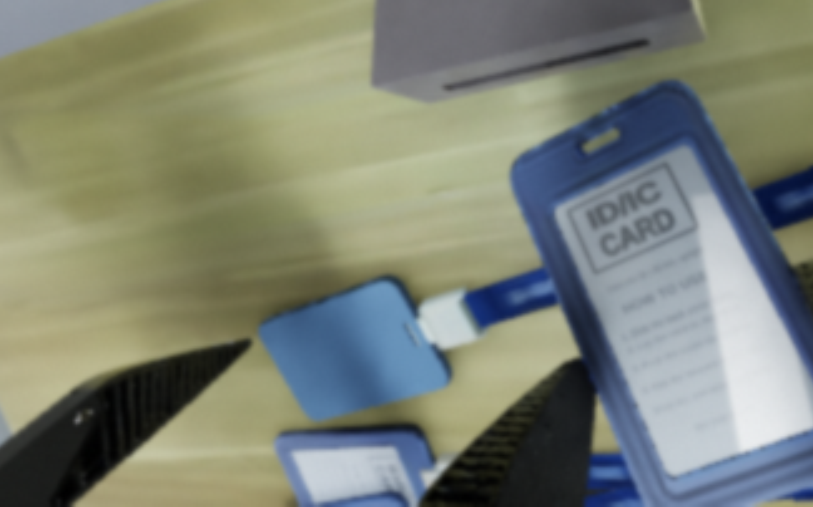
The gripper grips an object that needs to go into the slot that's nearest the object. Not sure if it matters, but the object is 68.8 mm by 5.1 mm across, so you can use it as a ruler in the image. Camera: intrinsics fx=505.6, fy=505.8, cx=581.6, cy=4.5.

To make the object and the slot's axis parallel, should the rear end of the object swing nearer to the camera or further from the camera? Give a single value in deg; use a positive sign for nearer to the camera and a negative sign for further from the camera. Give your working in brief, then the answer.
If it were straight, the object would be seen about 79° from end-on
It's seen about 87° from end-on
Its rear end leans 87 - 79 = 8° further from the camera, so its leading end points nearer to the camera
Answer: 8
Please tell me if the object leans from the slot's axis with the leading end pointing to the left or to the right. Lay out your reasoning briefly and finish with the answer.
Leading end at (589, 118)
50 mm back along its center line: (662, 271)
If it were straight, that would be at (611, 292)
The difference has a component of 55.4 px to the right
At about 3.4 px/mm, that's 55.4 / 3.4 = 16.3 mm
Its rear end leans asin(16.3 / 50) = 19° that way, so its leading end points to the left
Answer: Left
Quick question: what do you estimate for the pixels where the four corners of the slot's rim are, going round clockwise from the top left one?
(439, 86), (646, 38), (651, 44), (450, 90)
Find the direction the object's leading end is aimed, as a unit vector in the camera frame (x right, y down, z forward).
[-0.44, -0.86, 0.26]
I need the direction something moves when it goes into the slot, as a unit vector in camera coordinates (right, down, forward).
[-0.12, -0.91, 0.41]
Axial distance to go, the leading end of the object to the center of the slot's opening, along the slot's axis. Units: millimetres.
15.2 mm
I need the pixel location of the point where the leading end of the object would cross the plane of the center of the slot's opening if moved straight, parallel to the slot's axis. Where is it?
(584, 73)
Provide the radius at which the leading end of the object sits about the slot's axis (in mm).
19.0
